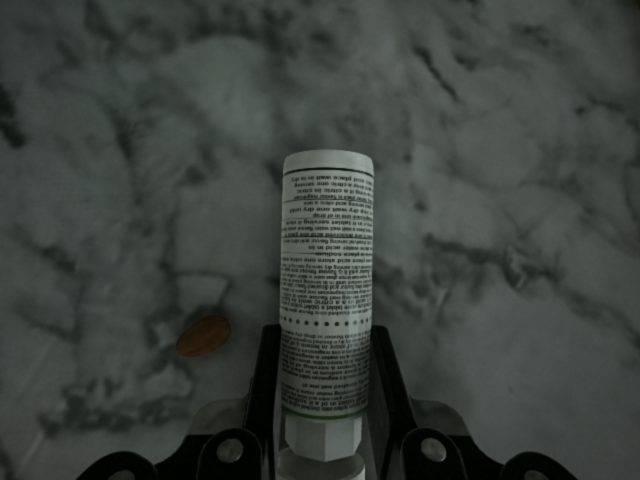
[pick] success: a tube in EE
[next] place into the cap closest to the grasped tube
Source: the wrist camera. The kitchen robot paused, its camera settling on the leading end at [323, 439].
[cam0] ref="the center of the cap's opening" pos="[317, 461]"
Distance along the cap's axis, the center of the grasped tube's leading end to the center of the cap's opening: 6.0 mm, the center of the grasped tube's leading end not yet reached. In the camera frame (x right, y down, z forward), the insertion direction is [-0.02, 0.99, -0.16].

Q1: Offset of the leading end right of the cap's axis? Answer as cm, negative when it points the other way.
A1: 0.2

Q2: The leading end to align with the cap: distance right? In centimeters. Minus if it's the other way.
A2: -0.2

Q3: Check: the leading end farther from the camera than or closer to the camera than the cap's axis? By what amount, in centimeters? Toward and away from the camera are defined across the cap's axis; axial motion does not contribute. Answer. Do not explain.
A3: 0.0 cm

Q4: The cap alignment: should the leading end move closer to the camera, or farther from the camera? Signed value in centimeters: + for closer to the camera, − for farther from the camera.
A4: 0.0

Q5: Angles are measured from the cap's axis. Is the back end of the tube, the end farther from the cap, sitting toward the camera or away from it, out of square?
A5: Toward the camera
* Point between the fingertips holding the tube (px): [324, 345]
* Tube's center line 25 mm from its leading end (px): [324, 359]
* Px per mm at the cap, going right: 3.2
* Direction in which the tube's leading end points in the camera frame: [-0.02, 1.00, -0.03]
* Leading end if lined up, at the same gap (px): [318, 440]
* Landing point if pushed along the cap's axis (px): [322, 460]
